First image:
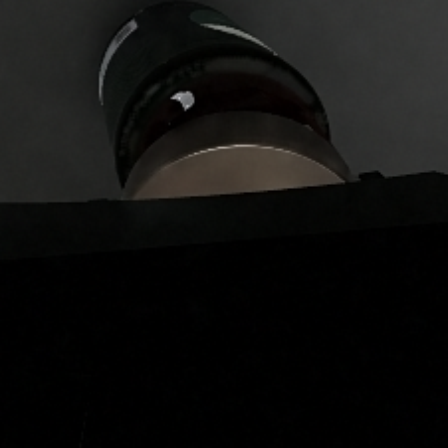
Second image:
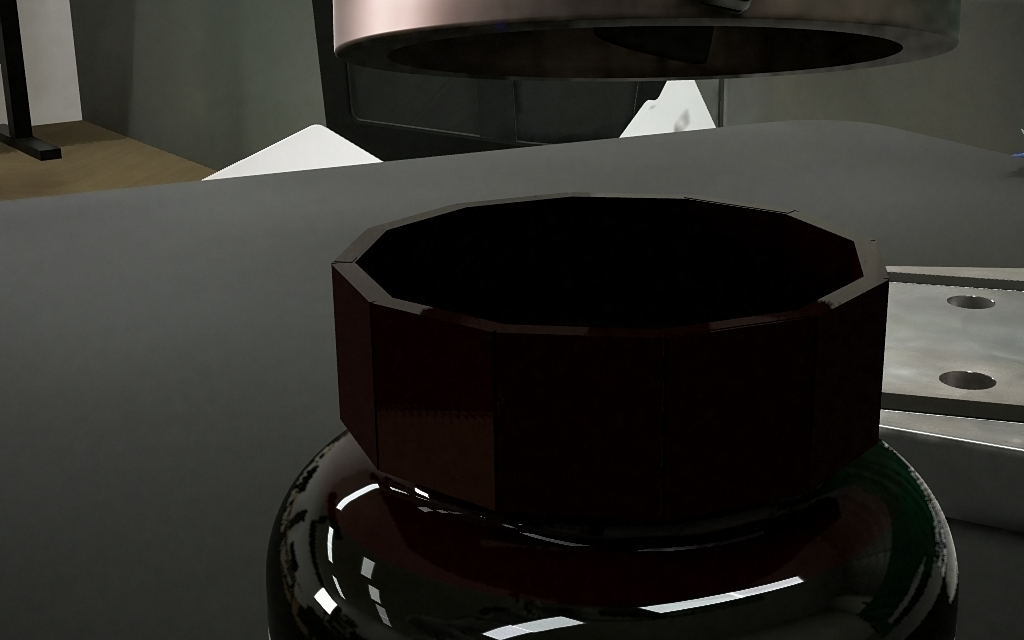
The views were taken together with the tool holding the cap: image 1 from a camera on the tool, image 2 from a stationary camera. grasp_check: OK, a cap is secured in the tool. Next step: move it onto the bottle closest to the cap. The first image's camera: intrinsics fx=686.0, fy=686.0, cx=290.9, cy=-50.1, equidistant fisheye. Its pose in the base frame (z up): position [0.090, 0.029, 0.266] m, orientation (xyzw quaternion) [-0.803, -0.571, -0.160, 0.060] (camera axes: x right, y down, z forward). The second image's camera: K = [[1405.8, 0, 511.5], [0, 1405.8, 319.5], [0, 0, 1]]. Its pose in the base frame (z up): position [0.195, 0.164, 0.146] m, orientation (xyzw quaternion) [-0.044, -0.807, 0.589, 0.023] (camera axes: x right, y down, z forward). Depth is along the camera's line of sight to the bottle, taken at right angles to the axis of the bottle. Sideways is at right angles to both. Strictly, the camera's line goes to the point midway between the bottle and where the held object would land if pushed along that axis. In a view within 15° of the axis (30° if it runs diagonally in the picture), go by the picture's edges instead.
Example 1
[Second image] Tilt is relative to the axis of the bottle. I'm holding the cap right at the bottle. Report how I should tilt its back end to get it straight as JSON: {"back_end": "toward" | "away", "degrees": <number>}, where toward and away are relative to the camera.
{"back_end": "toward", "degrees": 12.8}
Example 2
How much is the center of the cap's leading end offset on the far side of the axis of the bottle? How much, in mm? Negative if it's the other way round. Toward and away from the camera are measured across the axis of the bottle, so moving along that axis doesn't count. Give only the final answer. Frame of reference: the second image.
7
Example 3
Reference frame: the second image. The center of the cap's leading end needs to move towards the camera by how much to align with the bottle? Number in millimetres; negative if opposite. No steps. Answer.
7
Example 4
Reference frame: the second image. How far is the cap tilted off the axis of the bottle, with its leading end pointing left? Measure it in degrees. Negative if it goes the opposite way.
-0.5
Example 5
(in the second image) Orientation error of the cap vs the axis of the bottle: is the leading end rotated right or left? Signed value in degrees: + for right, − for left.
0.5
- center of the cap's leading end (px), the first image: (240, 220)
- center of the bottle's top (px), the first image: (253, 194)
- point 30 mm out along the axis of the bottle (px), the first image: (292, 250)
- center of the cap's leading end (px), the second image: (640, 56)
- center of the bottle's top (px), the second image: (608, 250)
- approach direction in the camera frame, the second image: [0.02, 0.95, 0.31]
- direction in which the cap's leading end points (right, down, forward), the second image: [0.01, 1.00, 0.09]
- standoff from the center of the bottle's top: 16 mm
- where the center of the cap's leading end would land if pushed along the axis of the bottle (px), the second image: (638, 230)
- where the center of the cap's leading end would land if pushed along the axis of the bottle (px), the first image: (224, 192)
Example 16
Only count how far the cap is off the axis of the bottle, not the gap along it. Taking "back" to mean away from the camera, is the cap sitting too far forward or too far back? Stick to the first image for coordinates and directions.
too far forward
